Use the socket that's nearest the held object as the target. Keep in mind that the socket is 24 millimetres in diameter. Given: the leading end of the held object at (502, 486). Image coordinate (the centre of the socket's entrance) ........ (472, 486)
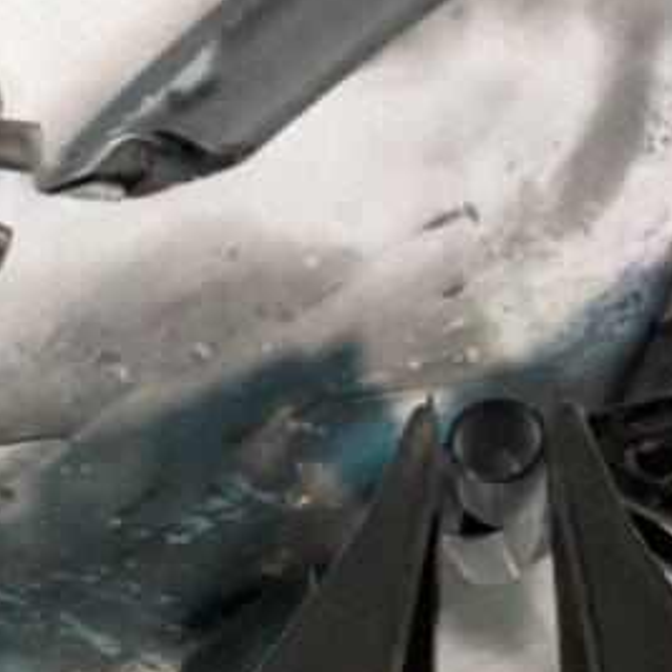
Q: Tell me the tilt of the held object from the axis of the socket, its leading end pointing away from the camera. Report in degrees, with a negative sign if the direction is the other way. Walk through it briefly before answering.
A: If it were straight, the held object would be seen about 21° from end-on
It's seen about 23° from end-on
Its rear end leans 23 - 21 = 2° farther from the camera, so its leading end points closer to the camera
Answer: -2
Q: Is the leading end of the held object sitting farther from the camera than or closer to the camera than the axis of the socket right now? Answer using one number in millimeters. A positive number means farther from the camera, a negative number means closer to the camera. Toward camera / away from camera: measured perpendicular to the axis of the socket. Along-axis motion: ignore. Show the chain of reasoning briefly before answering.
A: Leading end at (502, 486), socket at (472, 486)
Gap along the axis ≈ 12.7 mm
Pushed straight in, it lands at (508, 504)
Its miss has a component of 29.6 px closer to the camera
Scale that way ≈ 3.96 px/mm
Offset = 29.6 / 3.96 = 7.5 mm
Answer: -7.5
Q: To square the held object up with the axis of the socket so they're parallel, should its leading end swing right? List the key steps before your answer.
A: Leading end at (502, 486)
20 mm back along its center line: (497, 446)
If it were straight, that would be at (491, 451)
The difference has a component of 7.8 px right
At about 5.17 px/mm, that's 7.8 / 5.17 = 1.5 mm
Its rear end leans asin(1.5 / 20) = 4° that way, so its leading end points left
Answer: yes
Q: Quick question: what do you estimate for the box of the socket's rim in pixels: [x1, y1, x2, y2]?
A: [422, 439, 523, 534]
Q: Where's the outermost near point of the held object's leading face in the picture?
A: (517, 524)
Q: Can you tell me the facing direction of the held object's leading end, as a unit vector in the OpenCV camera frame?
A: [0.09, 0.55, 0.83]
